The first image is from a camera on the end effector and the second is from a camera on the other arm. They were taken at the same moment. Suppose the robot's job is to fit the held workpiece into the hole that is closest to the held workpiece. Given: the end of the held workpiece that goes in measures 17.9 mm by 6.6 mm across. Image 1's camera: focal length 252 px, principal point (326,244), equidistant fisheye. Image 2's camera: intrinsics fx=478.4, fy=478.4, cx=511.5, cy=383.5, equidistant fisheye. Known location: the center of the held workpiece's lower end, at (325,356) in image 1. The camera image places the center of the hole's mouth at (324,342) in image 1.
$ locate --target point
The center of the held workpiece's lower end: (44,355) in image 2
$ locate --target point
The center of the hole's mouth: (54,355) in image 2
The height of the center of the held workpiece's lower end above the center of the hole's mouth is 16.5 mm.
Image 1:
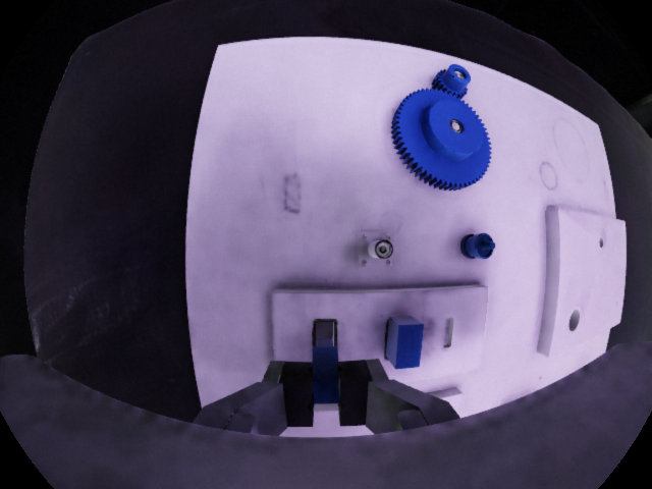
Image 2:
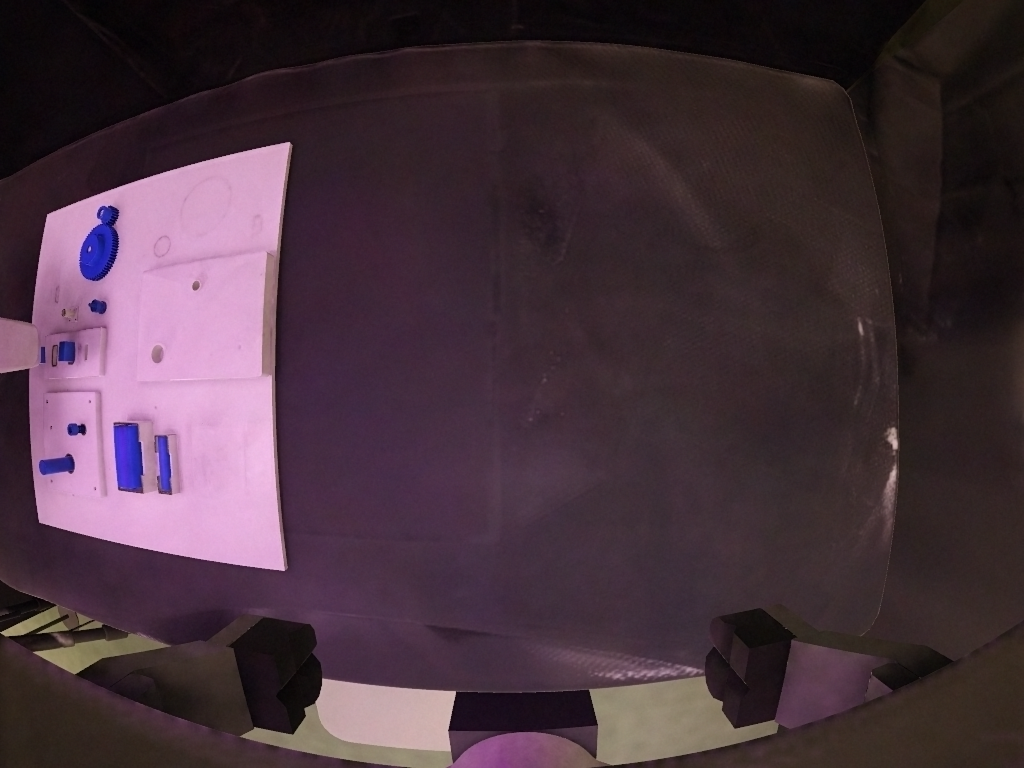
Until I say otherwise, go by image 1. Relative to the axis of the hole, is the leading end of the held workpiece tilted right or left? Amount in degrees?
right, 1.5 degrees
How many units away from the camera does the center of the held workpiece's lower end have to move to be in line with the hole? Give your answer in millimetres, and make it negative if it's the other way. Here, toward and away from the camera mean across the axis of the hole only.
-0.4
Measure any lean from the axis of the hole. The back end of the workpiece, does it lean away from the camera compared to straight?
Yes
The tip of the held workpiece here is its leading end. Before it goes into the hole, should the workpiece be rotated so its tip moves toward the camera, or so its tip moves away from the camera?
It should be rotated so its tip moves away from the camera.
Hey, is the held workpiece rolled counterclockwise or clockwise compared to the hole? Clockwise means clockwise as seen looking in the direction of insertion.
counterclockwise
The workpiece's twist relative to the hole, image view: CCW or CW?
CCW
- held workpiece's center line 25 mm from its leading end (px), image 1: (326,392)
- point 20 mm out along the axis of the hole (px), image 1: (326,359)
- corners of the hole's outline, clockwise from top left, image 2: (53,346), (57,346), (56,364), (52,365)
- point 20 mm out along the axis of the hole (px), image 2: (41,354)
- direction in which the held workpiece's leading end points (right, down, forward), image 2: [0.02, -0.07, 1.00]
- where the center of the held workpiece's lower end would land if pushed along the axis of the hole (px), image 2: (54,356)
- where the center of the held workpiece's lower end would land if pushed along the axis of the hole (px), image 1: (324,343)
